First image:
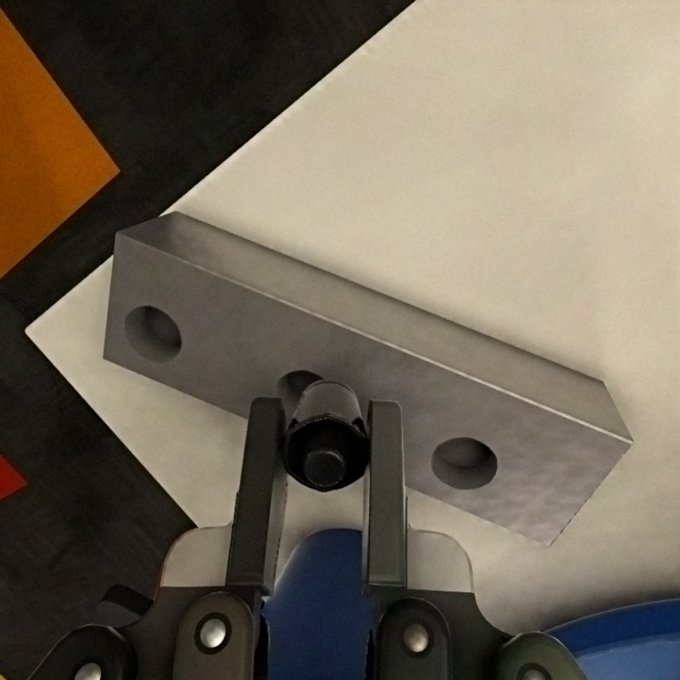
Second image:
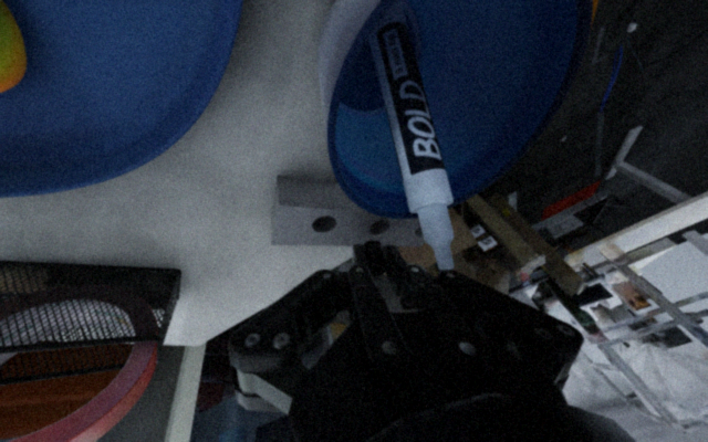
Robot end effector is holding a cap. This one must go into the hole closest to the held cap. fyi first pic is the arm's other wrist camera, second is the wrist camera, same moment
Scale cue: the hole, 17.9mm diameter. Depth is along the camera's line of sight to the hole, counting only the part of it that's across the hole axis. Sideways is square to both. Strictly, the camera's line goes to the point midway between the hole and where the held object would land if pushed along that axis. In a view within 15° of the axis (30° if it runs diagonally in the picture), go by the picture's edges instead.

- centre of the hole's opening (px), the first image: [305, 398]
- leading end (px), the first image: [328, 405]
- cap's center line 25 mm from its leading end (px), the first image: [325, 461]
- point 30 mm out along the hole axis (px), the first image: [268, 466]
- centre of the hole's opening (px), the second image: [379, 227]
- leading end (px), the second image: [372, 244]
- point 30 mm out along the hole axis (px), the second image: [393, 257]
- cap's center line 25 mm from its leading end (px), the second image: [375, 274]
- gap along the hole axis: 1.12 cm
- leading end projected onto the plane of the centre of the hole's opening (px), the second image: [368, 234]
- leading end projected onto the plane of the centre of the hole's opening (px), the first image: [338, 383]

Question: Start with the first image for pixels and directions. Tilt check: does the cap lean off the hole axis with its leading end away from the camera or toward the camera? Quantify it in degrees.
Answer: away, 10°

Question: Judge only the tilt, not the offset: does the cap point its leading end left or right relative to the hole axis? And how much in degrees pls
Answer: left, 9°

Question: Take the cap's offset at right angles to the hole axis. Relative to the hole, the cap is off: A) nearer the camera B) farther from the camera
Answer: A
